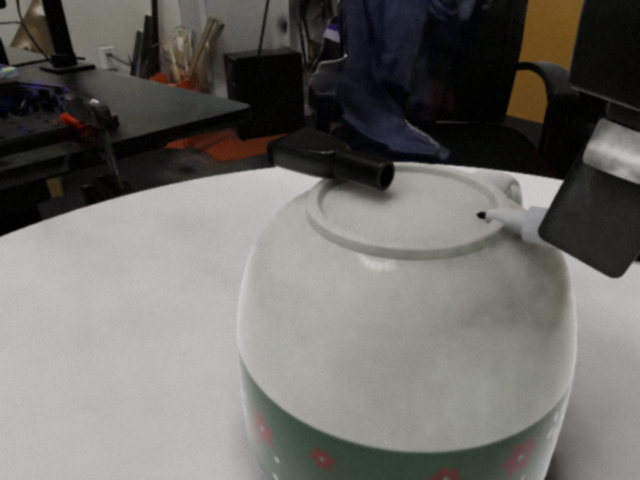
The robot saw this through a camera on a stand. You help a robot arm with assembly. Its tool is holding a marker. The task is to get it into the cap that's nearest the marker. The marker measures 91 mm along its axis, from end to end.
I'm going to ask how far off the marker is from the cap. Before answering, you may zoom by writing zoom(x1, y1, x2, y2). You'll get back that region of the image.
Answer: zoom(320, 60, 520, 260)
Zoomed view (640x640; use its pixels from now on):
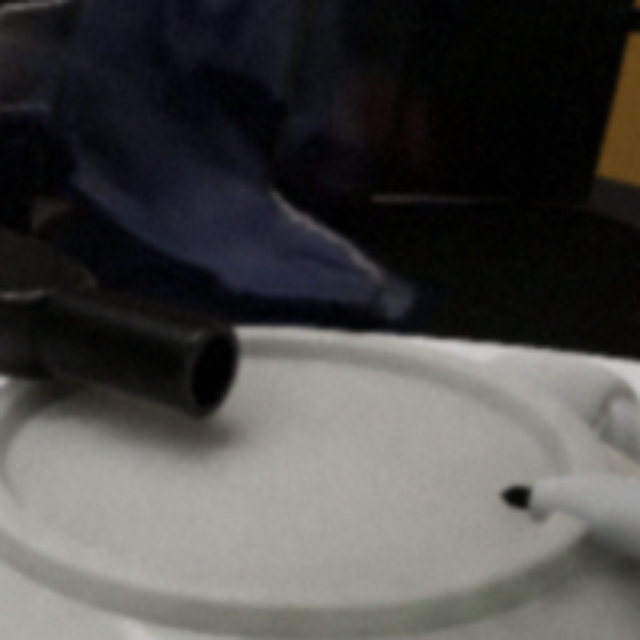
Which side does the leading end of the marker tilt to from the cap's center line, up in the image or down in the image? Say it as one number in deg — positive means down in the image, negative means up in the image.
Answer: 6
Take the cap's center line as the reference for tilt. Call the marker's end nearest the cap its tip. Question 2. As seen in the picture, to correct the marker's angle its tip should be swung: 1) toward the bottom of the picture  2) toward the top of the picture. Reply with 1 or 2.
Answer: 2
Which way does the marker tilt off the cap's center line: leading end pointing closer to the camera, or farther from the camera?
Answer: Farther
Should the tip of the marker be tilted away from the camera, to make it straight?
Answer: No
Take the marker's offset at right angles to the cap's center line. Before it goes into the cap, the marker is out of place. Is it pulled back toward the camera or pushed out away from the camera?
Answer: Pushed out
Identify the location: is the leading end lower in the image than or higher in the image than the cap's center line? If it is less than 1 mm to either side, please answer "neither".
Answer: Lower
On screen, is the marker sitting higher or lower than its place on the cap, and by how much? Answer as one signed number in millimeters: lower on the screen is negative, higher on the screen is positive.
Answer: -3.4 mm
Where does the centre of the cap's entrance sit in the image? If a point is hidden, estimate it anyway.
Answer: (212,371)
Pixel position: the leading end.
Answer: (498,493)
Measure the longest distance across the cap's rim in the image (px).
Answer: 75 px
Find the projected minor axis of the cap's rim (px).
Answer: 38 px
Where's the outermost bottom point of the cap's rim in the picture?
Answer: (201,406)
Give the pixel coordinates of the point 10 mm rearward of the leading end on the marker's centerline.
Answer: (602,512)
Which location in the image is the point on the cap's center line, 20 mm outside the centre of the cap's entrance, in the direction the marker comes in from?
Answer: (390,422)
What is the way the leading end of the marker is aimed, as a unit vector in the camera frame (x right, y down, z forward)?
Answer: [-0.71, -0.20, 0.67]
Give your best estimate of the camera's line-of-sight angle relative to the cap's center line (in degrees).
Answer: 59 degrees
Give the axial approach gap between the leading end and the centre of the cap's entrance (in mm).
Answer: 28.9 mm
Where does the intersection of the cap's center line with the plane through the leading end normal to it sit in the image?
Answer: (480,448)
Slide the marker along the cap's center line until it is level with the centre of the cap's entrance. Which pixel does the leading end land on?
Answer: (240,414)
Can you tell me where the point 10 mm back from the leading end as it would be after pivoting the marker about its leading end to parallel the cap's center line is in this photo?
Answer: (602,525)
